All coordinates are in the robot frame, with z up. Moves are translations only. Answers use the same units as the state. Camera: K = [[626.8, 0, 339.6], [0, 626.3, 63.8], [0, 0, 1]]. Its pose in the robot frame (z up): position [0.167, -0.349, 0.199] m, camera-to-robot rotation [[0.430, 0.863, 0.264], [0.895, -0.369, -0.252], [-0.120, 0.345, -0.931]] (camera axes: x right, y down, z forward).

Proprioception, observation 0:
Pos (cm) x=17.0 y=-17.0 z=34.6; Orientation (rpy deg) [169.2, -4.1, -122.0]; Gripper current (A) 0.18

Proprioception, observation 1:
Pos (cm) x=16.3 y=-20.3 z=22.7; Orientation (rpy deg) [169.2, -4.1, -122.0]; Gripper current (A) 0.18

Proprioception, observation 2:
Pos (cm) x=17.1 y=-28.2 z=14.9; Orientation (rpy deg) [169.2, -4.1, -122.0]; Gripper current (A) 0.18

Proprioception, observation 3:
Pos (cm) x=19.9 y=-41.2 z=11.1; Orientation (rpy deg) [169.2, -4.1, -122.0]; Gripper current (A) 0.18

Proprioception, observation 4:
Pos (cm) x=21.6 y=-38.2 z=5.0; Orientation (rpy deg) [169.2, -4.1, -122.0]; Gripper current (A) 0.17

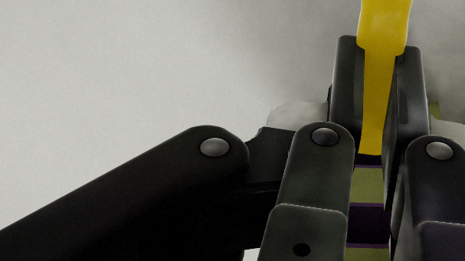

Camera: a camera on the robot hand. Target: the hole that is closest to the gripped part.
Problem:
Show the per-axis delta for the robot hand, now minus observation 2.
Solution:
x=4.5 y=-10.0 z=-9.9
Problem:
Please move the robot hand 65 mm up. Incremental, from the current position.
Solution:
x=0.0 y=0.0 z=6.5
